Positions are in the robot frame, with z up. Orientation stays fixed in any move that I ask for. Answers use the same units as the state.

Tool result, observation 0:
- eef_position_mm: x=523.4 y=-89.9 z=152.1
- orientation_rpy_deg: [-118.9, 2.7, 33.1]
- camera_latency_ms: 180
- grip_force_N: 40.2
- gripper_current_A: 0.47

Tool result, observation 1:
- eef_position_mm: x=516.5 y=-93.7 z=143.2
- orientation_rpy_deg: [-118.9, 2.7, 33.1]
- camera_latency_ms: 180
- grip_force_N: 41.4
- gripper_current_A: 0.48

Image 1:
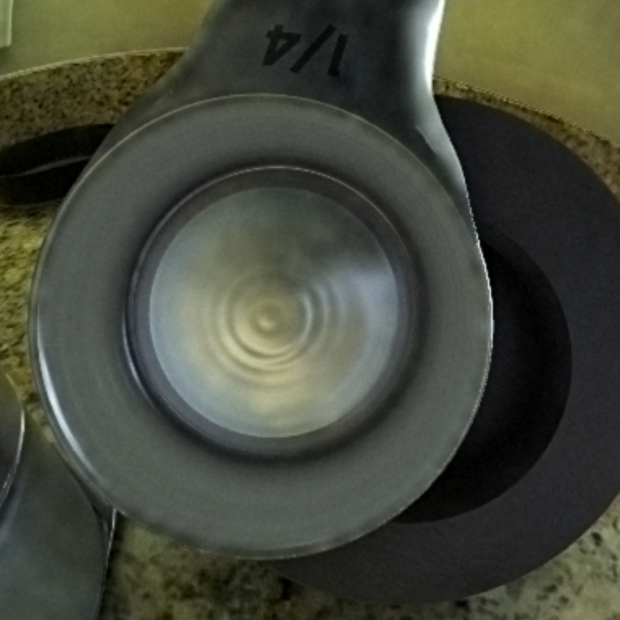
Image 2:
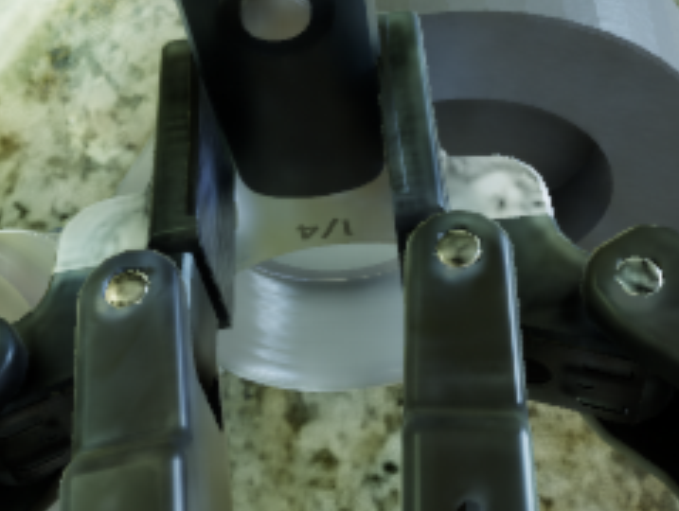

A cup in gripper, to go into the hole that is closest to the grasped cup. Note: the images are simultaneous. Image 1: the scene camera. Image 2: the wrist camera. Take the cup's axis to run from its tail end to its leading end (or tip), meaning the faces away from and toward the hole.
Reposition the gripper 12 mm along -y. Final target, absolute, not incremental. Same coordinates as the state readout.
x=516.5 y=-105.7 z=143.2
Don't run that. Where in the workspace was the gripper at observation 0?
x=523.4 y=-89.9 z=152.1
